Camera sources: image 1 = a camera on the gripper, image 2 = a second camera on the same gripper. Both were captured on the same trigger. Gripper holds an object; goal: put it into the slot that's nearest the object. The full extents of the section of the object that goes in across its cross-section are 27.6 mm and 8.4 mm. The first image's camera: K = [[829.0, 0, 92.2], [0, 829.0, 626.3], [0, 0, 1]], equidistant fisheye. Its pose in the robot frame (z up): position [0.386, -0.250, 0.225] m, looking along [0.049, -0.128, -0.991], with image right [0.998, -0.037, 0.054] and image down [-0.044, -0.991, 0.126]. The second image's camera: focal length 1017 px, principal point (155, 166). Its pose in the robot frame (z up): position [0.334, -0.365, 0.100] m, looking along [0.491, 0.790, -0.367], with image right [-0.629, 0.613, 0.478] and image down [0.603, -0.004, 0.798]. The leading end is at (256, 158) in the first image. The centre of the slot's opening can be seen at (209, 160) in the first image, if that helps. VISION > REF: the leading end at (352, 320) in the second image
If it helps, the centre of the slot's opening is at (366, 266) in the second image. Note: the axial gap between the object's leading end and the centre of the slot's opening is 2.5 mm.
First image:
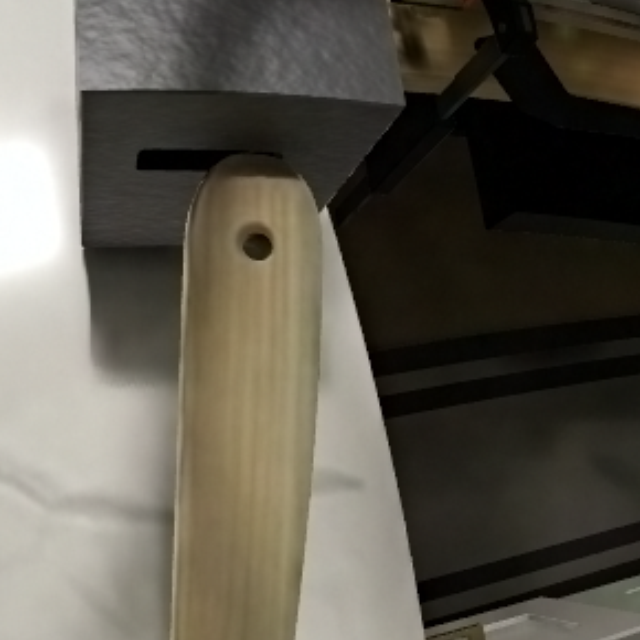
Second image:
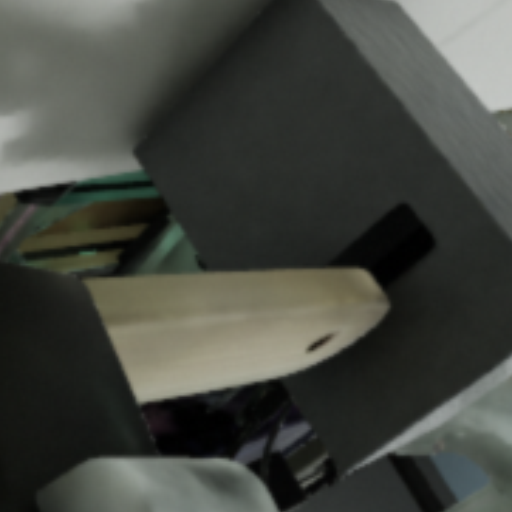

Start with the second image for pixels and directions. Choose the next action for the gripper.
Tilt the object's back end 4 degrees down in the image and 5 degrees farther from the camera, pivoting on its leading end. Move the object 10.0 mm up in the image and 5.1 mm closer to the camera. Then push it straight in.
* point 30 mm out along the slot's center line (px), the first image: (218, 290)
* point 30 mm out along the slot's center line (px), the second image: (293, 279)
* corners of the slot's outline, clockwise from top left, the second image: (300, 286), (404, 198), (439, 244), (331, 331)
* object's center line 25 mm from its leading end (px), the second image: (297, 324)
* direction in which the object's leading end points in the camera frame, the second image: [0.56, 0.09, 0.82]
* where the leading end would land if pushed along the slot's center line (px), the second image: (357, 318)
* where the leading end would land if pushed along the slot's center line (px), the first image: (255, 148)
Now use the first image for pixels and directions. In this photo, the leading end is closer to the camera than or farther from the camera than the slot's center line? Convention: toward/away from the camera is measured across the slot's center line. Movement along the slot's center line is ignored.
closer
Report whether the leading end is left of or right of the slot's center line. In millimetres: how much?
9.9 mm right
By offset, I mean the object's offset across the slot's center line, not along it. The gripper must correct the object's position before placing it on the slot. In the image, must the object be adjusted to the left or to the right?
To the left
